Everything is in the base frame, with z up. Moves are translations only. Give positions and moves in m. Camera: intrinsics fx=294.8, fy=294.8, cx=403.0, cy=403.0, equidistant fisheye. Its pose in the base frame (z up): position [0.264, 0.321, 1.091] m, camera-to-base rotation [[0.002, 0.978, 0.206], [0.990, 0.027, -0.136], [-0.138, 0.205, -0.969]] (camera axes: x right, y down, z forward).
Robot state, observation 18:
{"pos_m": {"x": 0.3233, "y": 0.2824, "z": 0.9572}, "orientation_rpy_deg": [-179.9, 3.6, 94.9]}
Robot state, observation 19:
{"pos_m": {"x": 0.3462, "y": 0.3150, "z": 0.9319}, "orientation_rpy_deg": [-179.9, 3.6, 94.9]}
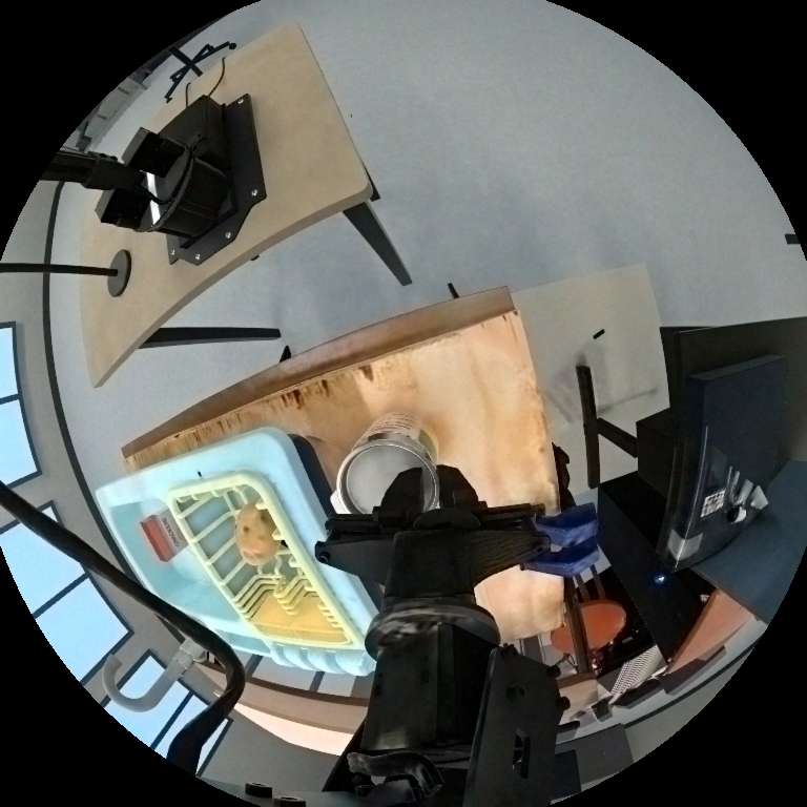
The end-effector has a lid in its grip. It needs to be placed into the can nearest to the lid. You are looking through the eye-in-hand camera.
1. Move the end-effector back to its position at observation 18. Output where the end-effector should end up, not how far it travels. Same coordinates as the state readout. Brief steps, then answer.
Now at {"x": 0.3462, "y": 0.3150, "z": 0.9319}
Move by {"x": -0.0229, "y": -0.0326, "z": 0.0253}
x: 0.3462 - 0.0229 = 0.3233
y: 0.3150 - 0.0326 = 0.2824
z: 0.9319 + 0.0253 = 0.9572
So: {"x": 0.3233, "y": 0.2824, "z": 0.9572}

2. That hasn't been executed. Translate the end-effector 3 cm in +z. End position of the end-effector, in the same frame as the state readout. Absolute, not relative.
{"x": 0.3462, "y": 0.3150, "z": 0.9619}

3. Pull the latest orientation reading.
[-179.9, 3.6, 94.9]

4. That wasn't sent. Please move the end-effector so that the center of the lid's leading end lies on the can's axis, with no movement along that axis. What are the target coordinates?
{"x": 0.3446, "y": 0.3137, "z": 0.9319}
